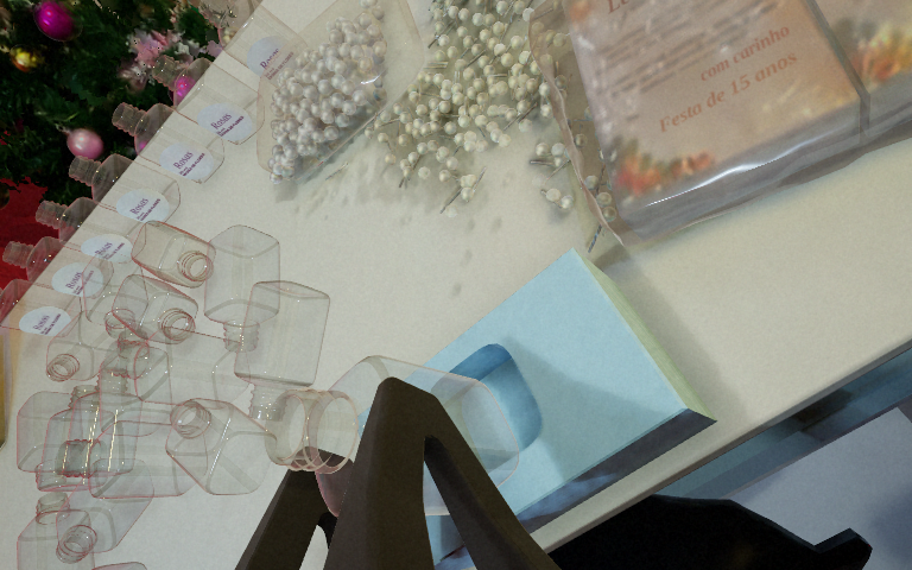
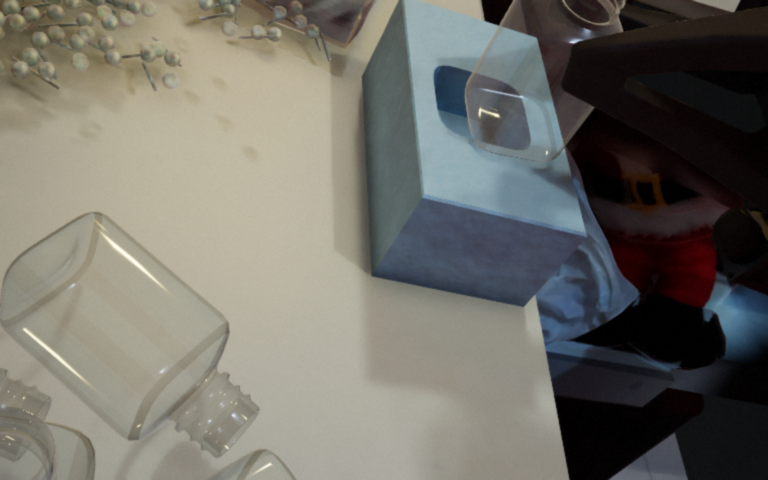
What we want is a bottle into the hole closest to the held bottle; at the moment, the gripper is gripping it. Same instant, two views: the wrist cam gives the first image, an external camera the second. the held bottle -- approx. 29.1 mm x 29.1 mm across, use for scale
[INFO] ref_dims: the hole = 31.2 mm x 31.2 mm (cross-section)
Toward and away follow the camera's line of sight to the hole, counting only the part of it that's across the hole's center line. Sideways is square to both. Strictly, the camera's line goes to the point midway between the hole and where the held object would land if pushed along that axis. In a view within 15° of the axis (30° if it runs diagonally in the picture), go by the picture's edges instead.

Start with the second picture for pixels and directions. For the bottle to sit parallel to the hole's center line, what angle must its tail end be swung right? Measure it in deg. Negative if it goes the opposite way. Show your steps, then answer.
Leading end at (507, 125)
30 mm back along its center line: (555, 52)
If it were straight, that would be at (559, 49)
The difference has a component of 2.0 px left
At about 3.66 px/mm, that's 2.0 / 3.66 = 0.5 mm
Its tail end leans asin(0.5 / 30) = 1° that way, so its leading end points right
So: +1
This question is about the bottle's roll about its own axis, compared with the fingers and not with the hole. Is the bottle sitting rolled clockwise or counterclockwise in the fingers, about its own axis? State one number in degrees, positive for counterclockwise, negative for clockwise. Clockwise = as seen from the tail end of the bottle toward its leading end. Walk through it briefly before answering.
Across its leading end, its midline runs from (465, 116) to (548, 133)
Square in the fingers, that would run from (465, 114) to (549, 135)
So it's rolled about 3° counterclockwise
So: +3
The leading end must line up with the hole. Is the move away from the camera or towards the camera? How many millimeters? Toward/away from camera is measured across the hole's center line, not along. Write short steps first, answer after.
The second picture: leading end at (507, 125), hole at (482, 107)
The first picture: leading end at (470, 445), hole at (481, 410)
Let g be the gap along the axis, d the offset away from the second picture's camera, and s the offset to the right in the second picture
s ≈ 9.5 mm
In the second picture it looks -0.4 mm out along the axis: 0.83 g + 0.56 d - 0.01 s = -0.4
In the first picture it looks 1.2 mm out along the axis: 0.53 g - 0.83 d - 0.16 s = 1.2
Solving: g = 1.3 mm, d = -2.5 mm
So: away, 2.5 mm
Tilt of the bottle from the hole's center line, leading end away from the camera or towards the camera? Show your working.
If it were straight, the bottle would be seen about 56° from end-on
It's seen about 51° from end-on
Its tail end leans 56 - 51 = 5° towards the camera, so its leading end points away from the camera
So: away
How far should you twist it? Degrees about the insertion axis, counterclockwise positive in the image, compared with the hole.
-2
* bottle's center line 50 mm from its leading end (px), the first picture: (322, 430)
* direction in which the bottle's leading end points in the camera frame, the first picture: [0.63, 0.28, 0.73]
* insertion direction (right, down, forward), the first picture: [0.56, 0.28, 0.78]
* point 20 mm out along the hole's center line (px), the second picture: (513, 57)
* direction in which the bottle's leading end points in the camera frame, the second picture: [-0.32, 0.56, 0.77]
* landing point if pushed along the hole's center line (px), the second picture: (505, 128)
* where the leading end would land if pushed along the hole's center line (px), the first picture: (473, 446)
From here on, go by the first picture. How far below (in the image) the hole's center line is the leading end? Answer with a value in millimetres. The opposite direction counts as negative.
+9.7
